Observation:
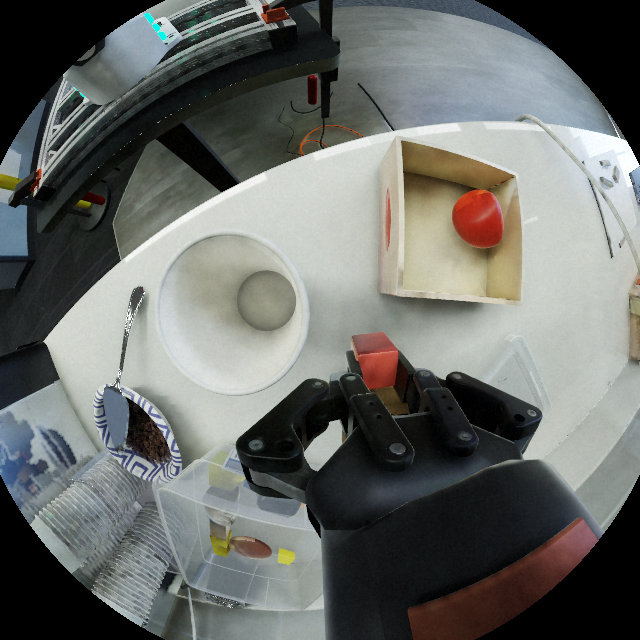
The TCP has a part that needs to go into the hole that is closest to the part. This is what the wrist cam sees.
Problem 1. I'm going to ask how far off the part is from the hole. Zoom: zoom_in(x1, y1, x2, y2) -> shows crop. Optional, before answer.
zoom_in(300, 270, 490, 460)
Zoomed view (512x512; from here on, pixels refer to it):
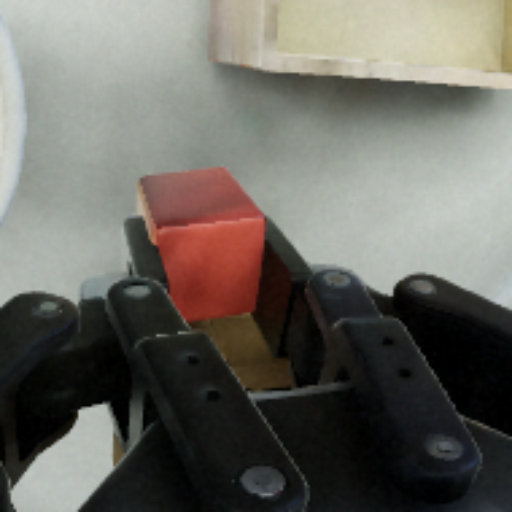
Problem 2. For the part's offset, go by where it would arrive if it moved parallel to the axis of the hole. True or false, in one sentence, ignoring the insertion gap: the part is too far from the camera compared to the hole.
True, it is too far from the camera.
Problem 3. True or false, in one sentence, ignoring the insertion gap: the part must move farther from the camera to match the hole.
False, it must not move farther from the camera.
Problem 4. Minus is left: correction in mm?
25.0 mm
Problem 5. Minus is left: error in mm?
-25.0 mm
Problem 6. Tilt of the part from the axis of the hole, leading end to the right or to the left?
Right
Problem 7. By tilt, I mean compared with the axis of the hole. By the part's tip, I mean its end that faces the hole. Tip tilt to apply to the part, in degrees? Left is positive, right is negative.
+3°
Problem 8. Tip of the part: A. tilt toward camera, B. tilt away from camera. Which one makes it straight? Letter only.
A
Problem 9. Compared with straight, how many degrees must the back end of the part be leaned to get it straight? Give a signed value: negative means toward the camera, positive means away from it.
+8°
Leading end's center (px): [194, 288]
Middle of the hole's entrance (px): [281, 345]
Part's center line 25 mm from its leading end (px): [196, 202]
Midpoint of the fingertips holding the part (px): [191, 247]
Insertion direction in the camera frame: [-0.02, 0.99, 0.16]
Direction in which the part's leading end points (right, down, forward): [0.06, 0.96, 0.27]
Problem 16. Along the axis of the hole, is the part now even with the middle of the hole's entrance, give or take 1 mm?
No
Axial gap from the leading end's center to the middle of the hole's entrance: 11.4 mm
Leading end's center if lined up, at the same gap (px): [287, 306]
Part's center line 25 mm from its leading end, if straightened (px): [202, 198]
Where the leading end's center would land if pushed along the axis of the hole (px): [190, 327]
